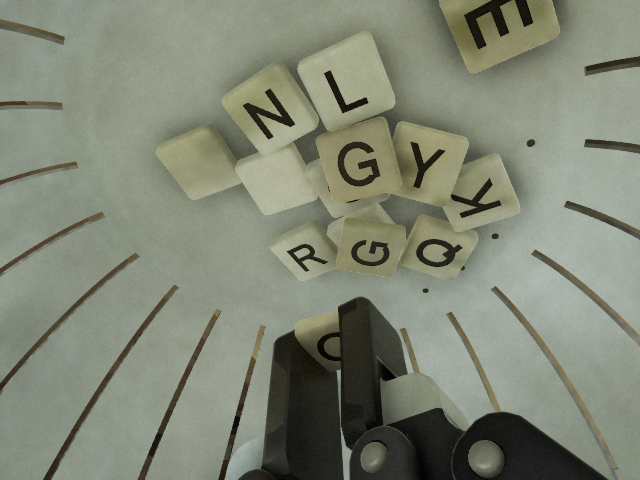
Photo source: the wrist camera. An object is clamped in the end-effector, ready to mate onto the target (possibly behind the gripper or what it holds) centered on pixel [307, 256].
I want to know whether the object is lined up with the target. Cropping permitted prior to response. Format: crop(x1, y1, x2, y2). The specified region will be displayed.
crop(200, 170, 460, 430)
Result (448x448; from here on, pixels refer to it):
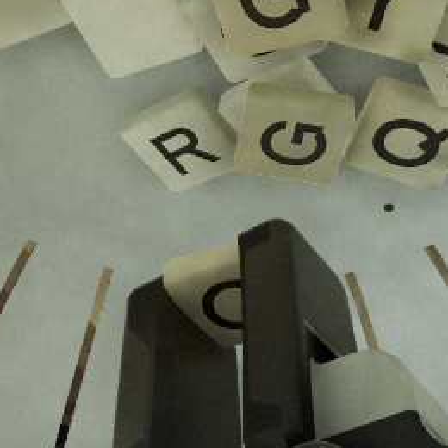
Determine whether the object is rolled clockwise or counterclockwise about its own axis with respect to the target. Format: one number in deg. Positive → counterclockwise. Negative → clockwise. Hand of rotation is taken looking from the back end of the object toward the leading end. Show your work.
Across its leading end, its midline runs from [184, 298] to [292, 268]
Matched to the target, that would run from [189, 305] to [287, 260]
So it's rolled about 12° clockwise
=> -12
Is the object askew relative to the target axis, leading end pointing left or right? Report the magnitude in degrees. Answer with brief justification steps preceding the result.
Leading end at [237, 283]
10 mm back along its center line: [239, 333]
If it were straight, that would be at [232, 337]
The difference has a component of 6.2 px right
At about 6.61 px/mm, that's 6.2 / 6.61 = 0.9 mm
Its back end leans asin(0.9 / 10) = 5° that way, so its leading end points left
=> Left, 5 degrees
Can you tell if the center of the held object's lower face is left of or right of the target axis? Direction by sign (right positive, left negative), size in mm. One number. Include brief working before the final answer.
Leading end at [237, 283], target at [184, 149]
Gap along the axis ≈ 28.8 mm
Pushed straight on, it lands at [249, 160]
Its miss has a component of 65.2 px right
Scale that way ≈ 5.23 px/mm
Offset = 65.2 / 5.23 = 12.5 mm
=> 12.5
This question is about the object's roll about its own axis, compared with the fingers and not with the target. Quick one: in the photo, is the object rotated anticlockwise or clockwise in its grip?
It's rotated clockwise in its grip.
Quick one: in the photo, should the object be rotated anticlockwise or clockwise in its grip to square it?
It should be rotated anticlockwise in its grip.
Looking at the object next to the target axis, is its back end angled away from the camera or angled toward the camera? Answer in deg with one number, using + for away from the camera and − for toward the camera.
-7
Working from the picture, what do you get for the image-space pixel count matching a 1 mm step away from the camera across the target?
3.8
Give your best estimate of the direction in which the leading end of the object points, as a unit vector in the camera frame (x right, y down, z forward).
[0.00, -0.57, 0.82]
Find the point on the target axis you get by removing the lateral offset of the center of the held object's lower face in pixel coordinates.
[161, 271]
